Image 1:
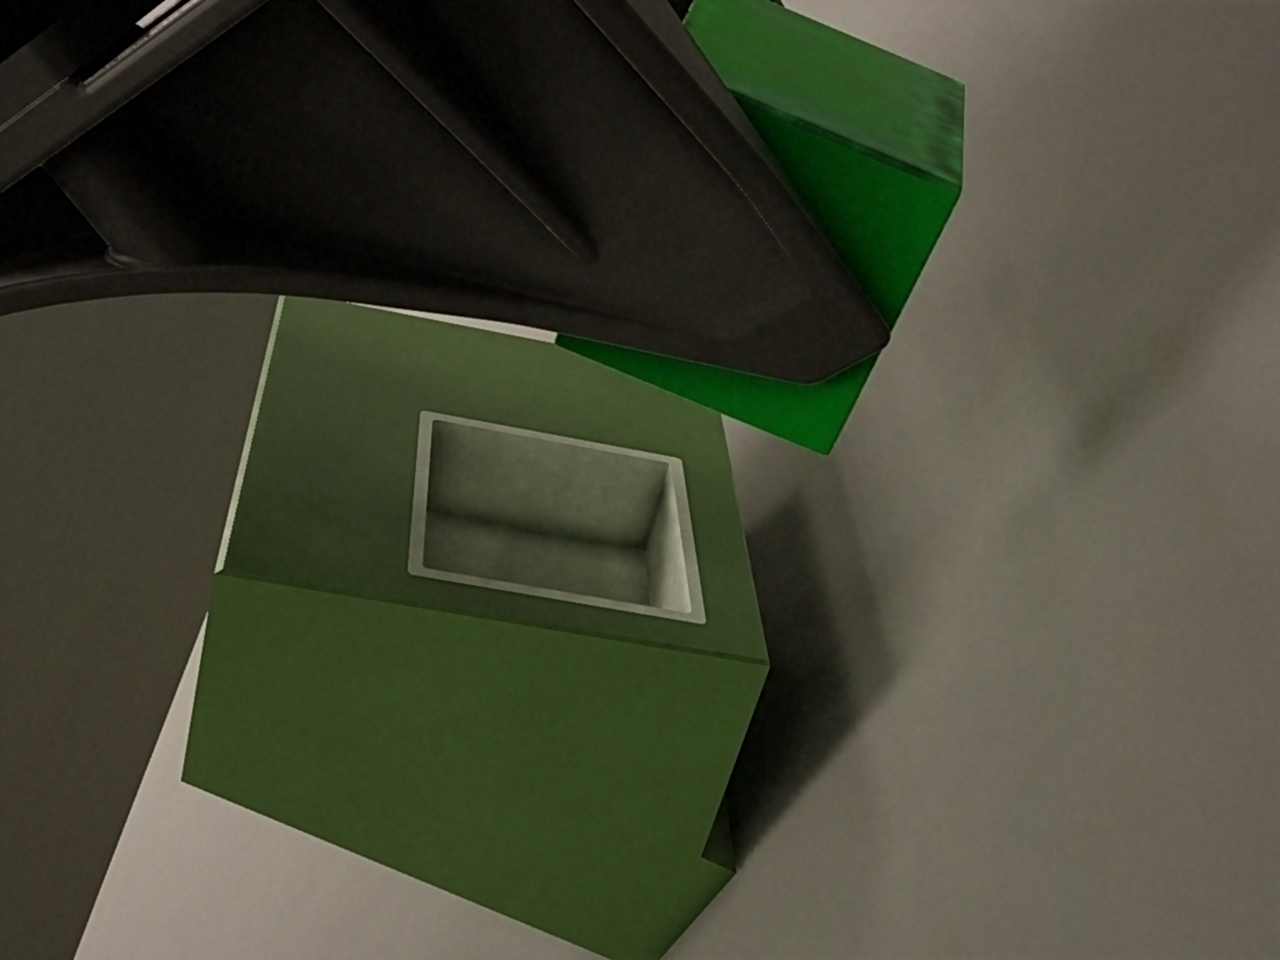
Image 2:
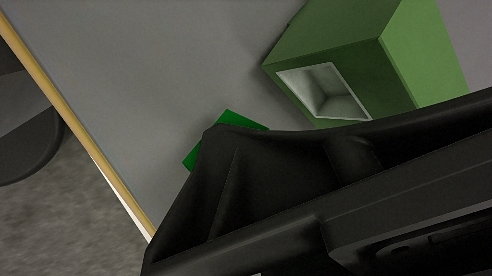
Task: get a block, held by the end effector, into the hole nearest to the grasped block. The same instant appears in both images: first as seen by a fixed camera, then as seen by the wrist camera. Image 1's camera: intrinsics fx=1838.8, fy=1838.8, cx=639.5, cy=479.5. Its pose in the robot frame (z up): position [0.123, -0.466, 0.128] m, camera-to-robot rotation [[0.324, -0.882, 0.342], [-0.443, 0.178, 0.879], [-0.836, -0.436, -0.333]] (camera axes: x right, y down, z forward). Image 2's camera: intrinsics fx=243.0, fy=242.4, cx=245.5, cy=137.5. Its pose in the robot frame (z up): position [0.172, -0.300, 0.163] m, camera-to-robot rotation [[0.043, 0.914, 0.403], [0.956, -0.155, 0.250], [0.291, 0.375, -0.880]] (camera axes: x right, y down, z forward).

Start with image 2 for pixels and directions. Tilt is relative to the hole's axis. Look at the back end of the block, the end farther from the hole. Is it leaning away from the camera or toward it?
Away
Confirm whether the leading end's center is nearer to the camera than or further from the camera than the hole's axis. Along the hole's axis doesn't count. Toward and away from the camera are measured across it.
Further
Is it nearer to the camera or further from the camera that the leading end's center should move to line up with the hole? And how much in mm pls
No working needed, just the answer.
5.4 mm nearer
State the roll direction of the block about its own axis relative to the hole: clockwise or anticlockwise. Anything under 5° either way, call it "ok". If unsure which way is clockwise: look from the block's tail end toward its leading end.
Clockwise
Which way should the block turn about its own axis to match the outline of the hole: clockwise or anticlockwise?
Anticlockwise
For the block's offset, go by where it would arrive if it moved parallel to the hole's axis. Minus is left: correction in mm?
14.1 mm
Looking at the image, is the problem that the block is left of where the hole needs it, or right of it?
It's left of it.
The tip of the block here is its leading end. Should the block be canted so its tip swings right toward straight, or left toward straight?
Left
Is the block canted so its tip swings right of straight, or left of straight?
Right
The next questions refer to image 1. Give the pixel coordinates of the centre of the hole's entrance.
(555, 511)
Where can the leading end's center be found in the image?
(710, 336)
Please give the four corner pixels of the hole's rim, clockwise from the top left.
(432, 418), (670, 463), (691, 613), (422, 567)
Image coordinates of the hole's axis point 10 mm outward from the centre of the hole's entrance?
(571, 454)
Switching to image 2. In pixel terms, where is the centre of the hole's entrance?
(321, 95)
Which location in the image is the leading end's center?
(264, 137)
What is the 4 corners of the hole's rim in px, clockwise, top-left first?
(279, 74), (330, 65), (369, 118), (315, 115)
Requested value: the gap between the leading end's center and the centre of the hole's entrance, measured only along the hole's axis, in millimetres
37.0
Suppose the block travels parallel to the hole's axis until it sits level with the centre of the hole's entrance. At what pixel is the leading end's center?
(297, 86)
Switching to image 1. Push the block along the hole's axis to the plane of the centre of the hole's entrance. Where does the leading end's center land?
(641, 558)
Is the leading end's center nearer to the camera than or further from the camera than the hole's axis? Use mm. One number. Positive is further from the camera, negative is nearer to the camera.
-5.8
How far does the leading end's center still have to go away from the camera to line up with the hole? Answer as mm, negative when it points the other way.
5.8
